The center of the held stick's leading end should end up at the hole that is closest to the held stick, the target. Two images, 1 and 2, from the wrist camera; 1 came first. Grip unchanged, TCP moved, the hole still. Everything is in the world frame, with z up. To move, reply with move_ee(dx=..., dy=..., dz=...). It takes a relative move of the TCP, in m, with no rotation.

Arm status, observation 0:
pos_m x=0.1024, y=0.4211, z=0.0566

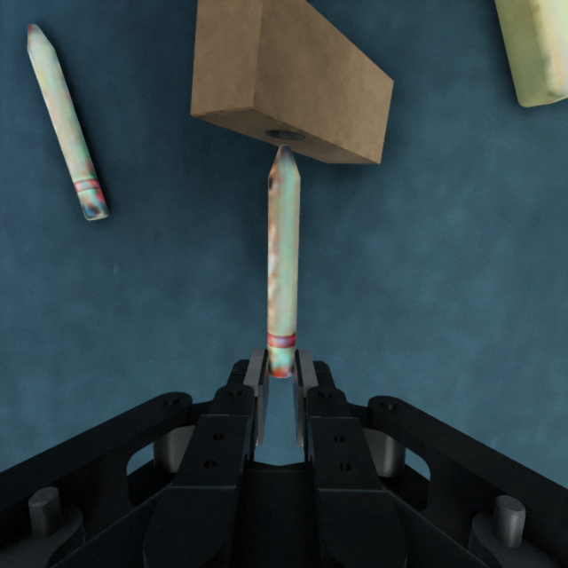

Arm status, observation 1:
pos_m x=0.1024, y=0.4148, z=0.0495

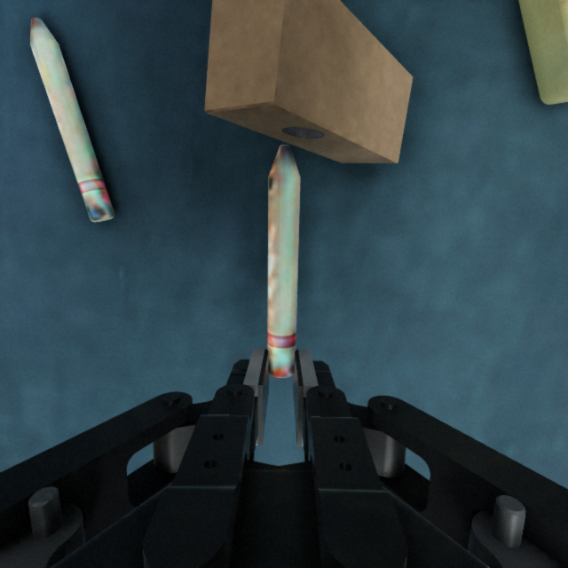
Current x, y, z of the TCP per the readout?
x=0.1024, y=0.4148, z=0.0495
